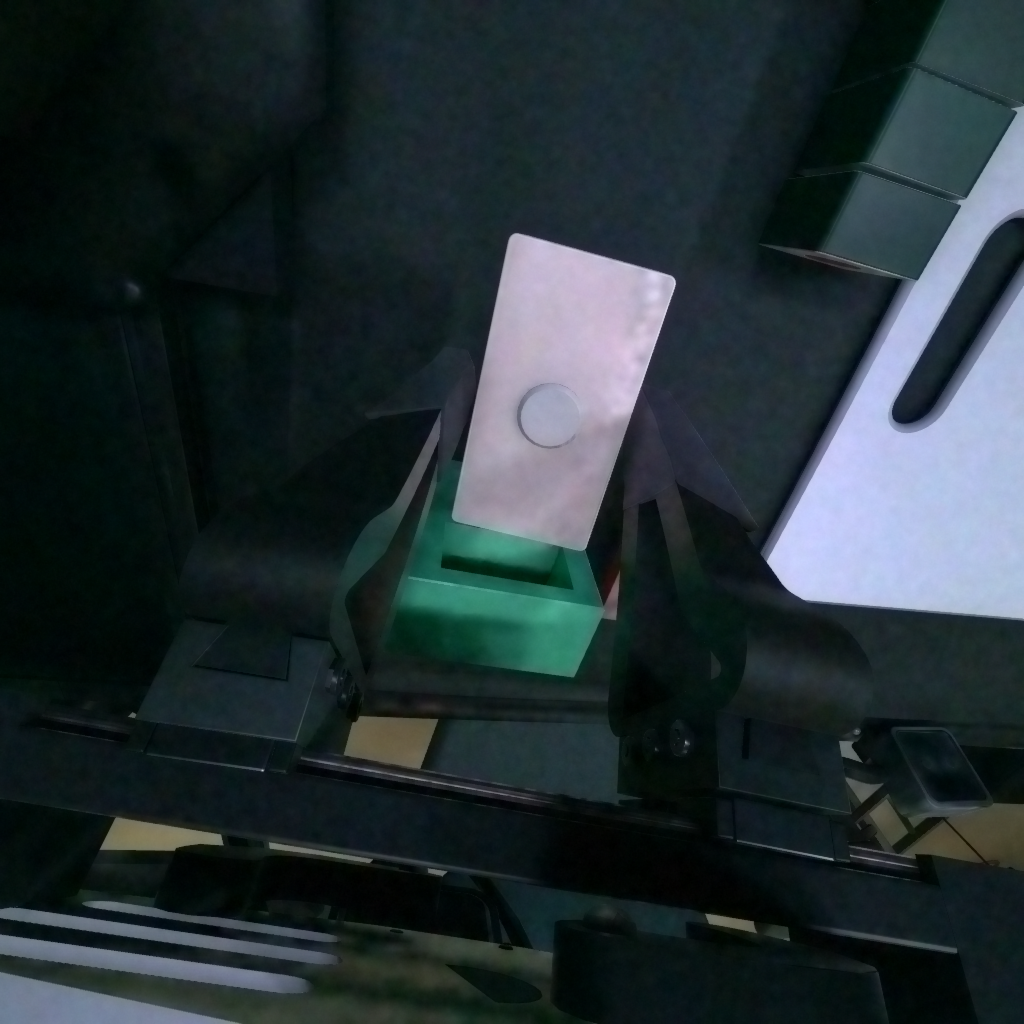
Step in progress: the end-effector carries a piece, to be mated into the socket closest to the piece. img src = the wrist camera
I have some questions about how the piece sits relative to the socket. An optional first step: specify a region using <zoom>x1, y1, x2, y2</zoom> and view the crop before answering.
<zoom>250, 210, 780, 740</zoom>
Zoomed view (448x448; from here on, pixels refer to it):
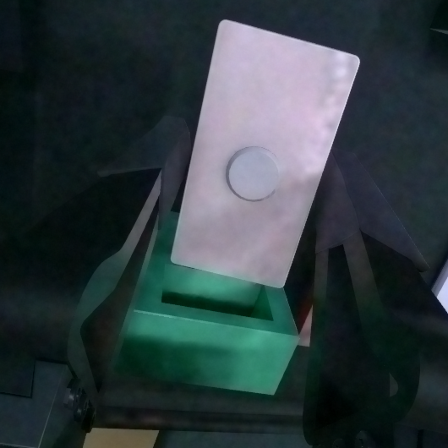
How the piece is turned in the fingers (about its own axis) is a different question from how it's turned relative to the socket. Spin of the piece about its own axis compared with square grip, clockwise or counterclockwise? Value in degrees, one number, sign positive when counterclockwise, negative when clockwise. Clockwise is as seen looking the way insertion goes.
-5
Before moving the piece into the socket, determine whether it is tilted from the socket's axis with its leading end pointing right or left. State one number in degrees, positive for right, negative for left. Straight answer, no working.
+1
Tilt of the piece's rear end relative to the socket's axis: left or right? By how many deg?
left, 1°
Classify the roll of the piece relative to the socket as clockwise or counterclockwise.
clockwise
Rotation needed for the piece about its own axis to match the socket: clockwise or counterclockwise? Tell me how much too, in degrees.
counterclockwise, 11°
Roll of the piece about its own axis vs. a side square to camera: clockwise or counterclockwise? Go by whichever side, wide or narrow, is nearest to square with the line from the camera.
counterclockwise
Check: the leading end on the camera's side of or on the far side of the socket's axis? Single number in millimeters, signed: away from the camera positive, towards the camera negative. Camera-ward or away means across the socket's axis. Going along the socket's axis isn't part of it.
-11
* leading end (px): (227, 261)
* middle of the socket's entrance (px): (217, 291)
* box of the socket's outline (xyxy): [161, 263, 273, 321]
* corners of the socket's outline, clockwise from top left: (165, 263), (263, 281), (273, 321), (161, 302)
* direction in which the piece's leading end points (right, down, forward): [-0.23, 0.84, 0.48]
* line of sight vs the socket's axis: 56°
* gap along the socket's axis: 20 mm
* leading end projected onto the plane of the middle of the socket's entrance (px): (213, 307)
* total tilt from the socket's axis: 1°
